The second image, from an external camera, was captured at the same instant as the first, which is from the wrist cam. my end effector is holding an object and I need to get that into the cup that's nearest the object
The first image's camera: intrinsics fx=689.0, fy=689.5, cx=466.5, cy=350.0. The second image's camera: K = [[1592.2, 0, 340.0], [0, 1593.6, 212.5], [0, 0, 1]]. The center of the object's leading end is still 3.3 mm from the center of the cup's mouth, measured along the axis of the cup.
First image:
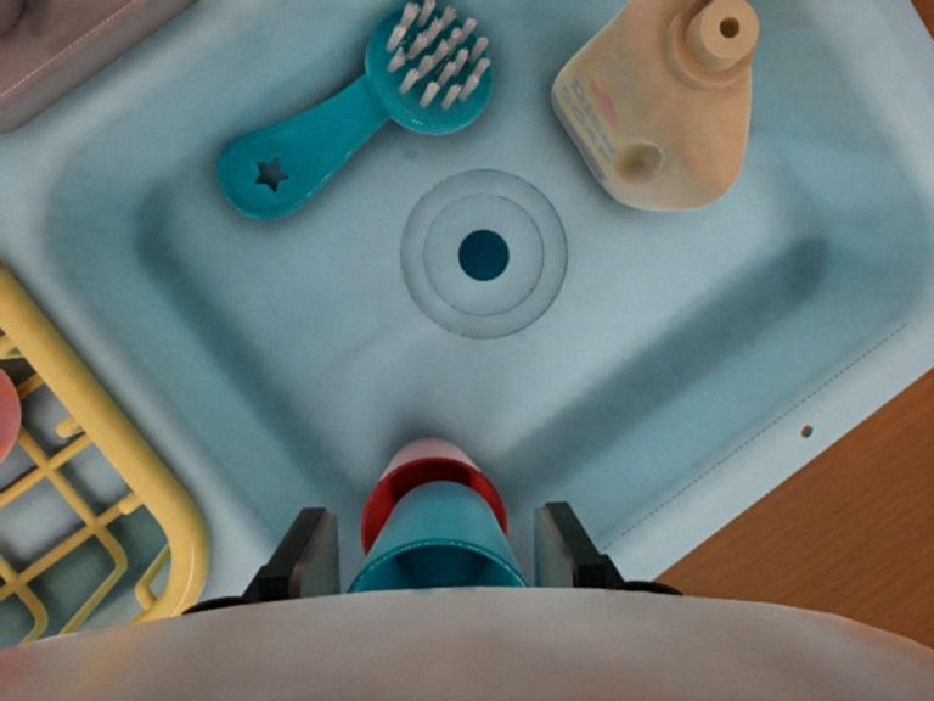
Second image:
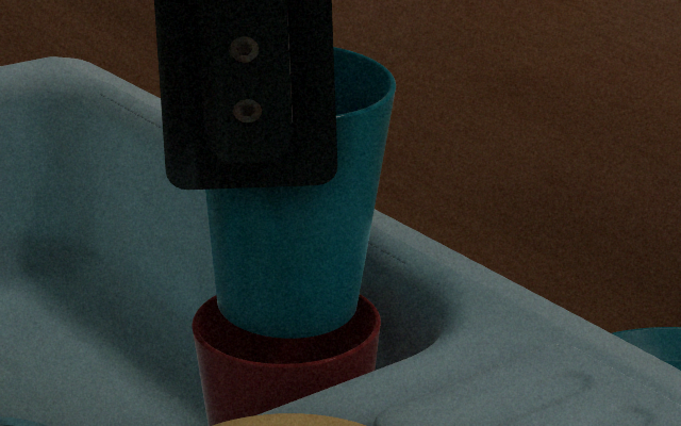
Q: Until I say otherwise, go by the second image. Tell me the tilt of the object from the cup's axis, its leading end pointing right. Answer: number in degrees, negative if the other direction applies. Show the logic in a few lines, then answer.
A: Leading end at [287, 302]
20 mm back along its center line: [290, 221]
If it were straight, that would be at [285, 219]
The difference has a component of 4.6 px right
At about 4.63 px/mm, that's 4.6 / 4.63 = 1.0 mm
Its back end leans asin(1.0 / 20) = 3° that way, so its leading end points left
Answer: -3
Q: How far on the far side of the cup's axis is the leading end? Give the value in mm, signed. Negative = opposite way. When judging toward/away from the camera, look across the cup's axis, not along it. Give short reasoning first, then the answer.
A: The second image: leading end at [287, 302], cup at [286, 319]
The first image: leading end at [442, 534], cup at [434, 529]
Let g be the gap along the axis, d the offset away from the second image's camera, and s the offset to the right in the second image
s ≈ 0.2 mm
In the second image it looks 3.9 mm out along the axis: 0.89 g + 0.47 d = 3.9
In the first image it looks 2.0 mm across the axis (right is positive): 1.0 d - 0.06 s = 2.0
Solving: g = 3.3 mm, d = 2.0 mm
Answer: 2.0
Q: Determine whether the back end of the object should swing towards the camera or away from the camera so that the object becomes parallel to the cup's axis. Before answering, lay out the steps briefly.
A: If it were straight, the object would be seen about 63° from end-on
It's seen about 60° from end-on
Its back end leans 63 - 60 = 3° towards the camera, so its leading end points away from the camera
Answer: away
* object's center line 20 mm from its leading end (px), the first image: [441, 565]
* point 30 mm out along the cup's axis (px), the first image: [438, 571]
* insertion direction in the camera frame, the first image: [-0.08, -0.08, 0.99]
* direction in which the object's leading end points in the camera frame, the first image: [-0.02, -0.13, 0.99]
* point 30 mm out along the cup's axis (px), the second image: [283, 194]
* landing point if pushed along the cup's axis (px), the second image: [287, 315]
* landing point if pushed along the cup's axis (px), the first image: [441, 530]
